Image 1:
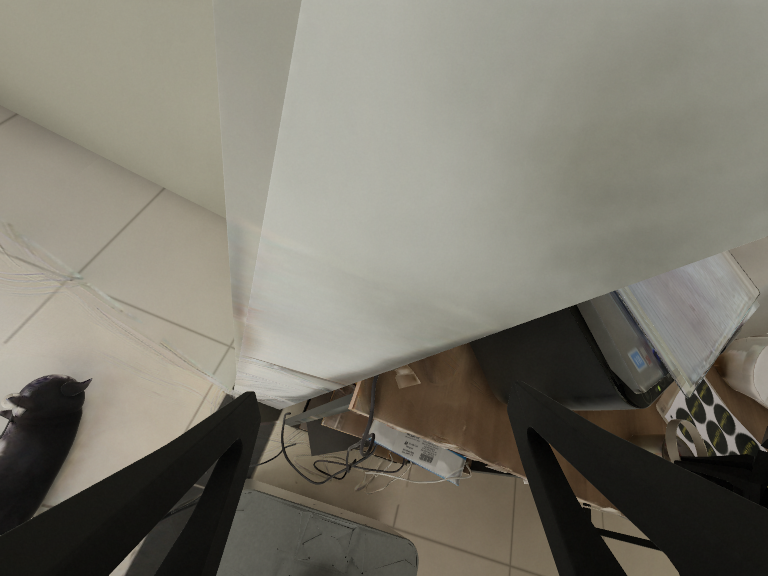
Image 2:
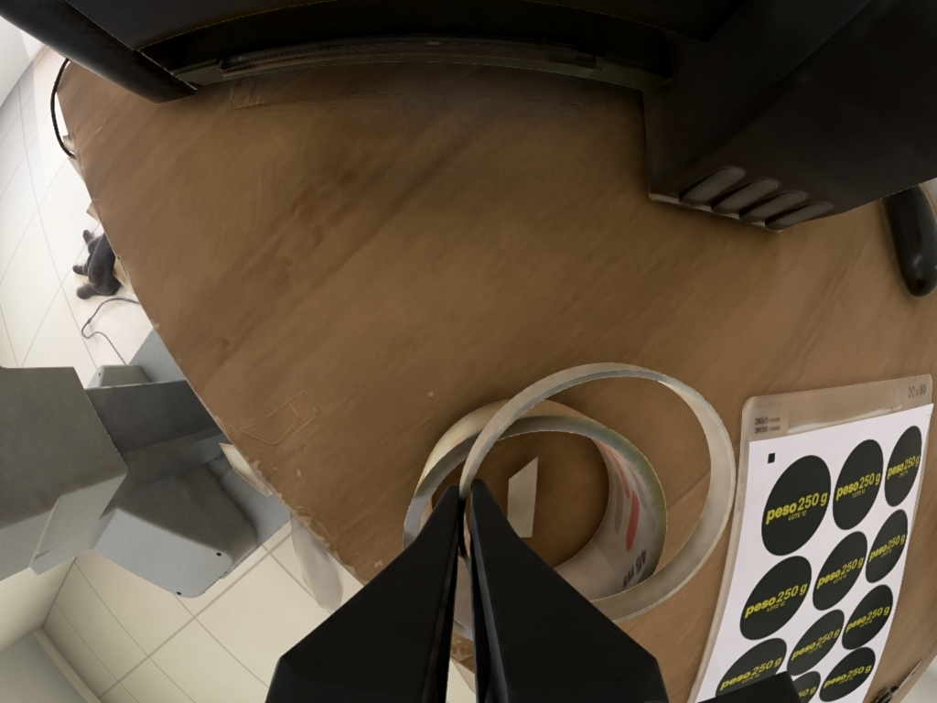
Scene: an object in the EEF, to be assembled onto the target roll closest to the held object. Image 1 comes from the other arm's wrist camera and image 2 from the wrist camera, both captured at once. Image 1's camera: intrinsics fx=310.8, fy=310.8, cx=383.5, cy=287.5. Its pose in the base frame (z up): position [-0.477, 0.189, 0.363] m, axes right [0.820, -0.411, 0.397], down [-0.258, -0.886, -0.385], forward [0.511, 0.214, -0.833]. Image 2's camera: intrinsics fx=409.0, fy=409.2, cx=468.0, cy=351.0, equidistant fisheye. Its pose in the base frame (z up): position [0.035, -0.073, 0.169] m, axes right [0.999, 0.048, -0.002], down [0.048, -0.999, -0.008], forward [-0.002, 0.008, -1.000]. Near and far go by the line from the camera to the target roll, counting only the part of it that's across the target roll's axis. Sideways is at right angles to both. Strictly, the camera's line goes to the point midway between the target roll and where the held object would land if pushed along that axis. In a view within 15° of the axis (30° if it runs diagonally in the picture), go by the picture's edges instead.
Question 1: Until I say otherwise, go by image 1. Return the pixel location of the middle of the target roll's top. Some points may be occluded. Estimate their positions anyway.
(682, 466)

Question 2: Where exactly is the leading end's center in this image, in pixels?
(682, 449)

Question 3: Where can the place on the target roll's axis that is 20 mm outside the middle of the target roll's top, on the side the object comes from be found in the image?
(699, 468)

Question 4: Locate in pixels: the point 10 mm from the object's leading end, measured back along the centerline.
(690, 450)

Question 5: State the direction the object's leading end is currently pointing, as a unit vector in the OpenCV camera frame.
[-0.43, 0.30, 0.85]

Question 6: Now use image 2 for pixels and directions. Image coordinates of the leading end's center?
(597, 501)

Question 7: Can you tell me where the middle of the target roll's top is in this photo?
(541, 549)

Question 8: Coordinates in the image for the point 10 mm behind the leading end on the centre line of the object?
(607, 515)

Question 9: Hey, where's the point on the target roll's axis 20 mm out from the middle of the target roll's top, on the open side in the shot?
(552, 580)

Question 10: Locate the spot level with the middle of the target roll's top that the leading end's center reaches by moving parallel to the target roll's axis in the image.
(593, 495)

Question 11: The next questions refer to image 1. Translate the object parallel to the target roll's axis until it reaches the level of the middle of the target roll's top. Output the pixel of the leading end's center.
(678, 449)

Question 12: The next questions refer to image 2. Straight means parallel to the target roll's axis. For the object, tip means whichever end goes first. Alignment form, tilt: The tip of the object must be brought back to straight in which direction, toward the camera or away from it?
The tip must be brought back 5° away from the camera.

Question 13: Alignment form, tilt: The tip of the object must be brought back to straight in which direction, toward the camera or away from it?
The tip must be brought back 5° away from the camera.

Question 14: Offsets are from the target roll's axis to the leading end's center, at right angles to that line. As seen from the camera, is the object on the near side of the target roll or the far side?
near

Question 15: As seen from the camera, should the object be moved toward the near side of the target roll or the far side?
far

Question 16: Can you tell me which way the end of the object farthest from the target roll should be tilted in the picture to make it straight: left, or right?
Right

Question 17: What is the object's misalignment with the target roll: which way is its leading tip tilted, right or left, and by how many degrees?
Right, 3 degrees
